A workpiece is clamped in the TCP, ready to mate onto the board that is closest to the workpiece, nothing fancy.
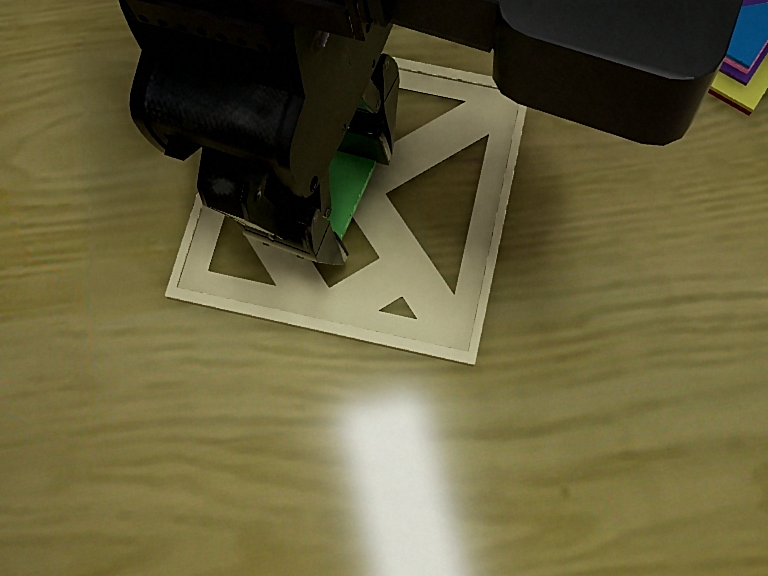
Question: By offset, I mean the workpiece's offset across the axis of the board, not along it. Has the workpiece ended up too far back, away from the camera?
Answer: No
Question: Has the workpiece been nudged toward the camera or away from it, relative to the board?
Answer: Toward it
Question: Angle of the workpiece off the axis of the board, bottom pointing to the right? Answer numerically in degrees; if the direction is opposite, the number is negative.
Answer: +9.1
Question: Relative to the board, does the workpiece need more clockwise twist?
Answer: No.
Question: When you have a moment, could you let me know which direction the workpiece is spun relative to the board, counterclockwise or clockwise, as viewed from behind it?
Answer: Clockwise
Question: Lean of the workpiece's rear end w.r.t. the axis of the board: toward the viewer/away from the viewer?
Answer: Away
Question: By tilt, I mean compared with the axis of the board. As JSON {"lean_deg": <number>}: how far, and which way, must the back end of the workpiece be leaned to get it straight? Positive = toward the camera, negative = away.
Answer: {"lean_deg": 6.6}
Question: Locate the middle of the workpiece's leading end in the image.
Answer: [311, 192]
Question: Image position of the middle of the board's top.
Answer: [355, 187]
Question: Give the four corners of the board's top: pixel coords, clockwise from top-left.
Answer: [254, 40], [521, 93], [468, 352], [176, 288]
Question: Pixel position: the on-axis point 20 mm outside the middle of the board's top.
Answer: [353, 167]
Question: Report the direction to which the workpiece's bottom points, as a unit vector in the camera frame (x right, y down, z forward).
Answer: [0.18, 0.38, 0.91]
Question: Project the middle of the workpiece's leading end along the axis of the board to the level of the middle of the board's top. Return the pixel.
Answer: [313, 198]
